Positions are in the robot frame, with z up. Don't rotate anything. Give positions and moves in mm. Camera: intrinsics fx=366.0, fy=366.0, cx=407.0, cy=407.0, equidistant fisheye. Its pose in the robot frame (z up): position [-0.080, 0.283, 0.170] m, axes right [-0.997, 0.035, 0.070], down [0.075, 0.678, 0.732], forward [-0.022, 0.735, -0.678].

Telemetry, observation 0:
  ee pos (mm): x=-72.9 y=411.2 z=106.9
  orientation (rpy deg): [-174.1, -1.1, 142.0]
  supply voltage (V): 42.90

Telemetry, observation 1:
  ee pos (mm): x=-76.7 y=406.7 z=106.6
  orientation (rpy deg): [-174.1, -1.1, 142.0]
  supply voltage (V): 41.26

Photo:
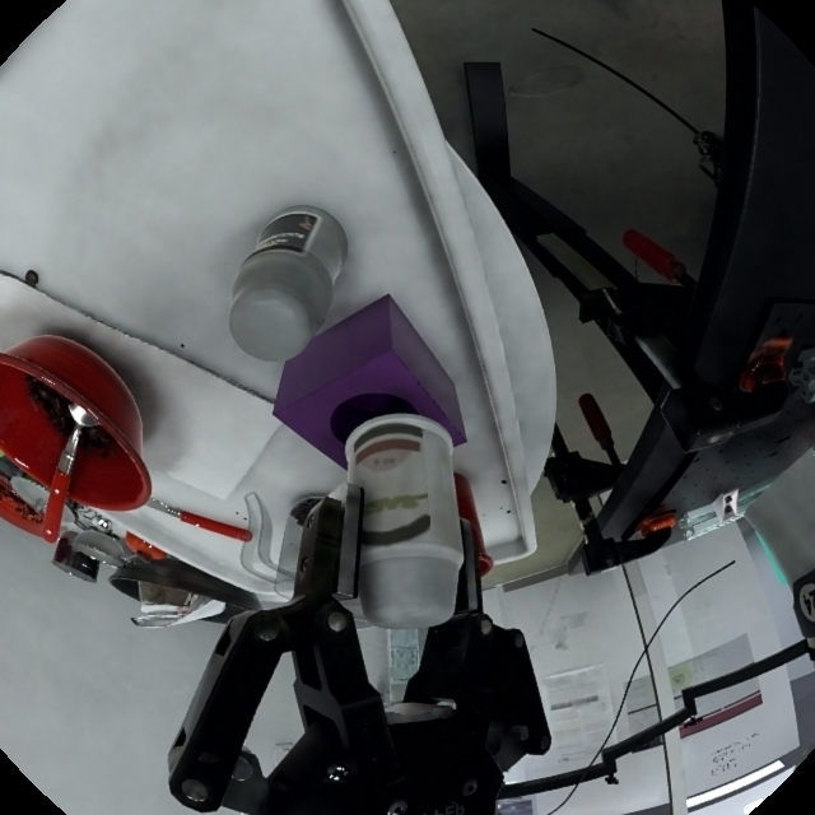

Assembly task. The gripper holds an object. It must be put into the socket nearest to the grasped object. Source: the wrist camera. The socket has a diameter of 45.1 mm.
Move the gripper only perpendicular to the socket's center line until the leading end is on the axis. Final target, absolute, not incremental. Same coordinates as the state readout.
x=-65.4 y=423.8 z=106.6
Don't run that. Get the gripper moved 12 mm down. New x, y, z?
x=-76.7 y=406.7 z=94.6
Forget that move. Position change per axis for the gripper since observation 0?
x=-3.8 y=-4.5 z=-0.3
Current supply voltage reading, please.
41.26 V
